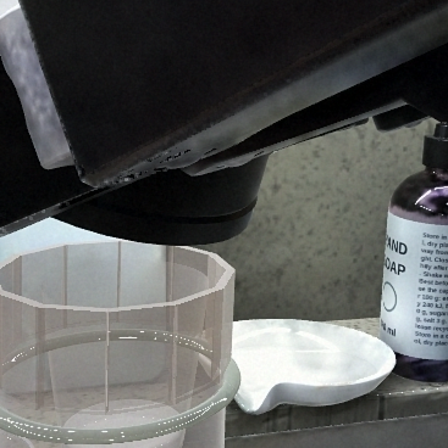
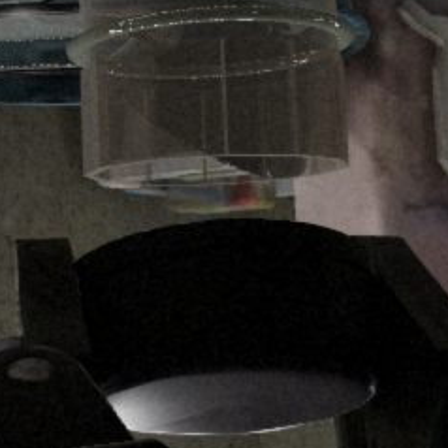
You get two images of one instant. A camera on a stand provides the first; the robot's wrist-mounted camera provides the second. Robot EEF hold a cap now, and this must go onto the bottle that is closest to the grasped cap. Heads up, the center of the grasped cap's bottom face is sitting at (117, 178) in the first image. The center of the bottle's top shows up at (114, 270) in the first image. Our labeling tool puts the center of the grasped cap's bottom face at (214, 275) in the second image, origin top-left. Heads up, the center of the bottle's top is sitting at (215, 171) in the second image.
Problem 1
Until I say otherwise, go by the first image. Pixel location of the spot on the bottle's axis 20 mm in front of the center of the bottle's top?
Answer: (117, 139)
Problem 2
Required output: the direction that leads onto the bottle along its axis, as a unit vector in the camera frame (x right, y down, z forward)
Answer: [-0.07, 0.98, 0.16]
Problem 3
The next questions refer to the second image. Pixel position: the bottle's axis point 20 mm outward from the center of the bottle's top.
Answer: (221, 319)
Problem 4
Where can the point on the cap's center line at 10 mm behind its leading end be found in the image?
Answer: (221, 347)
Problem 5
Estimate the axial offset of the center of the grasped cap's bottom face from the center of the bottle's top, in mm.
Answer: 14 mm
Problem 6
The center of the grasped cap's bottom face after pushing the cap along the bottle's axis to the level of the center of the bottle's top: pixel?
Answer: (210, 171)
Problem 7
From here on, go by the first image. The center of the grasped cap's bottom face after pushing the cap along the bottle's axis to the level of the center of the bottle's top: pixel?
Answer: (116, 269)
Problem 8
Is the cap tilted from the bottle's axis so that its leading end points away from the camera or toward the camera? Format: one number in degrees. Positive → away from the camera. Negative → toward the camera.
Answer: 11.4
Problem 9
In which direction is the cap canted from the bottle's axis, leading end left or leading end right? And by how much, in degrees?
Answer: left, 14.6°
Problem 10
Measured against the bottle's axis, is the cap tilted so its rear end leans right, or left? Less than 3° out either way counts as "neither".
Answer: right
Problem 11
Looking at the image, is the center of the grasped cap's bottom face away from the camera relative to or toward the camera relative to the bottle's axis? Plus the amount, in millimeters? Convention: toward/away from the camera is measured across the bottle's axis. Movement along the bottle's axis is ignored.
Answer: away, 1 mm
